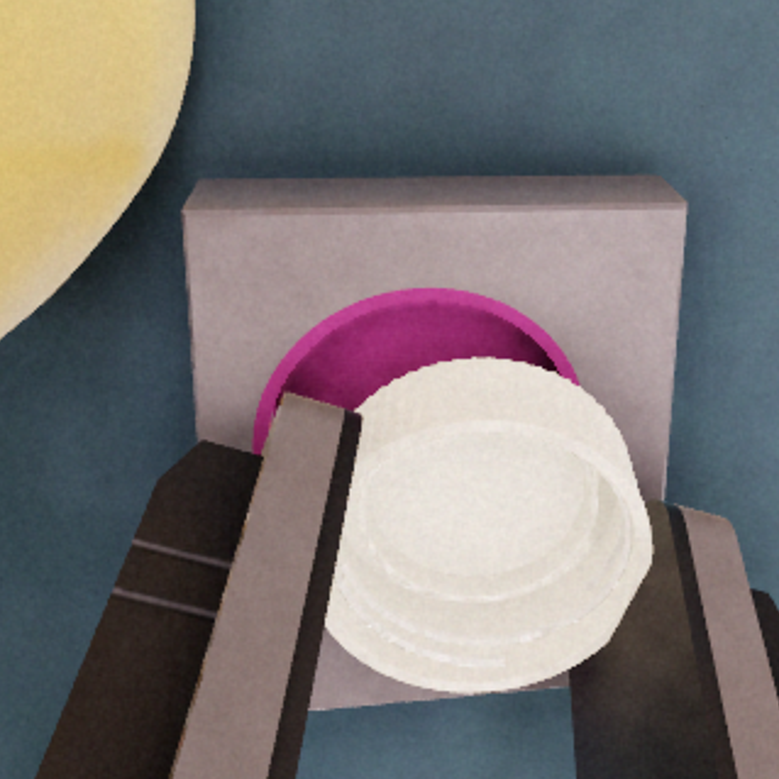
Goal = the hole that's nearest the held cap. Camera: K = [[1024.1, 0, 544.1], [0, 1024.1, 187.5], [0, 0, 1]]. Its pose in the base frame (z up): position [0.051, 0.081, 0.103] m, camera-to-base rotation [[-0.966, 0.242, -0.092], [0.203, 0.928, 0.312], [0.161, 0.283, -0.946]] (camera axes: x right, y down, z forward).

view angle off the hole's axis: 30 degrees

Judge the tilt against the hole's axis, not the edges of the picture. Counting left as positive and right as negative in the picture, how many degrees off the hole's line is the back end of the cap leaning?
5°

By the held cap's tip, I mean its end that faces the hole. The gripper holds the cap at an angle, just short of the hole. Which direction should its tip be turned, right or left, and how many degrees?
Left, 5 degrees
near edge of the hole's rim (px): (403, 303)
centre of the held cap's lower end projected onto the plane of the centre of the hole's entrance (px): (471, 443)
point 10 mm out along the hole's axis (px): (429, 498)
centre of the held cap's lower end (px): (478, 483)

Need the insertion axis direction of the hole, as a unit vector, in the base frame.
[0.00, 0.00, -1.00]

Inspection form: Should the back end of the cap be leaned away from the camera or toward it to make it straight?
The back end should be leaned 6° toward the camera.

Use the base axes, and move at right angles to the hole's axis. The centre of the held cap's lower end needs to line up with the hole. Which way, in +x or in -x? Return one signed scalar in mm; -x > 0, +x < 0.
-4.5

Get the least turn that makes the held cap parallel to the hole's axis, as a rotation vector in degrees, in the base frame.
[5, -6, 0]
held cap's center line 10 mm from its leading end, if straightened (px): (489, 547)
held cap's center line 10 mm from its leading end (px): (480, 558)
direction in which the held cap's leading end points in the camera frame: [-0.08, -0.39, 0.92]
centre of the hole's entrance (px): (424, 442)

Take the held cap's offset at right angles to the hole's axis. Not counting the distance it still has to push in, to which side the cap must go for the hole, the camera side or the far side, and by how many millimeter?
To the camera side, 1.0 mm.
